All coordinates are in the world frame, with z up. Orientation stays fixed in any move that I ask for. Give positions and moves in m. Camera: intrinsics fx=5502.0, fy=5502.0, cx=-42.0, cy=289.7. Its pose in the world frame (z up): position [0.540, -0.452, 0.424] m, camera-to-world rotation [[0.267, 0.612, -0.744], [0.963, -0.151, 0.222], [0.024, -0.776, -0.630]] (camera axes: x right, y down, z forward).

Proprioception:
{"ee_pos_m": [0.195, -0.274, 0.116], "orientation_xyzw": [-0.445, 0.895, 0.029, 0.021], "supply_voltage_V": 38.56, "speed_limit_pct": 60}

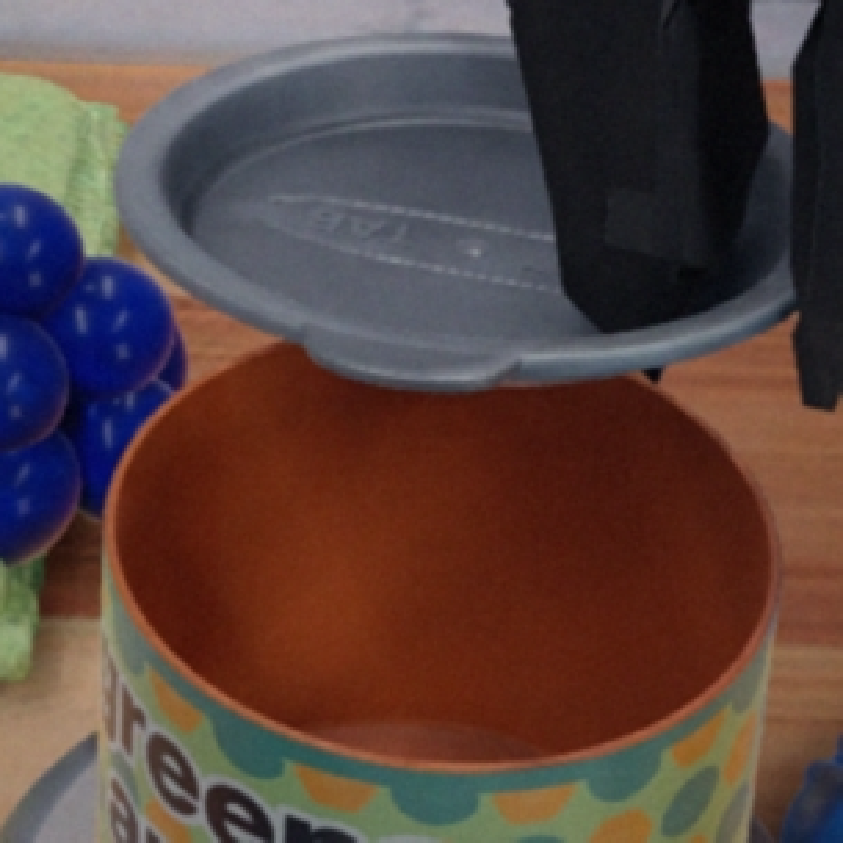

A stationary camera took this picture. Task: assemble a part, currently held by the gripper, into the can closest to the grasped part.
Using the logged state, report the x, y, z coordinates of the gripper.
[0.195, -0.274, 0.116]

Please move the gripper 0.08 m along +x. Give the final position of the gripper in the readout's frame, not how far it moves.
[0.275, -0.274, 0.116]
